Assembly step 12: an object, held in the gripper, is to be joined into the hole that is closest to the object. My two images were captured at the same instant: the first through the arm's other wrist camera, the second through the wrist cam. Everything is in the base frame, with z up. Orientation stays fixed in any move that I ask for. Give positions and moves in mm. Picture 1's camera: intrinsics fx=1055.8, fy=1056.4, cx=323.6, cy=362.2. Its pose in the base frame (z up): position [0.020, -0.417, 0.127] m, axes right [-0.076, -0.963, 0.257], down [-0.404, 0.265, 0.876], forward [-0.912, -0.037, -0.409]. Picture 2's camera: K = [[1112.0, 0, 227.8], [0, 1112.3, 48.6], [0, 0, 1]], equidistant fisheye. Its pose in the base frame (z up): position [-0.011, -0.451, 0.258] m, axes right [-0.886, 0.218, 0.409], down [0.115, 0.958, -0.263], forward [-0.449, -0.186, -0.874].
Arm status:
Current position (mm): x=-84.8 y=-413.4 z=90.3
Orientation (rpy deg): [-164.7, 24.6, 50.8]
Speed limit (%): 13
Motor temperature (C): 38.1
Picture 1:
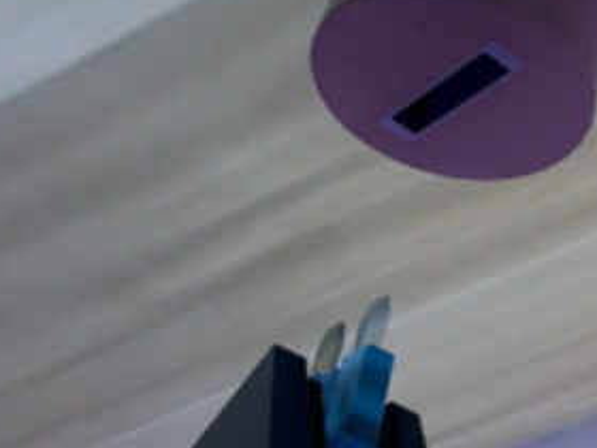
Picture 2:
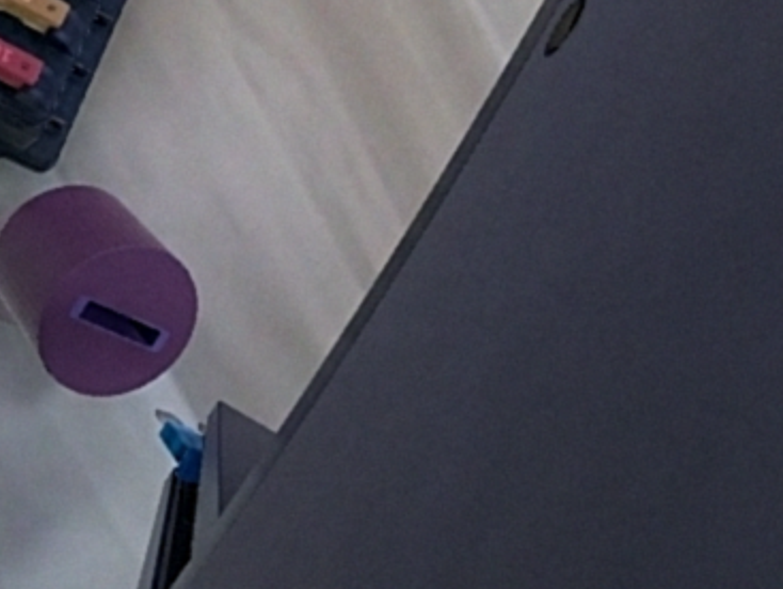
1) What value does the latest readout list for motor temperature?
38.1 C

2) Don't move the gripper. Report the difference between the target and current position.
x=0.0 y=0.0 z=0.0
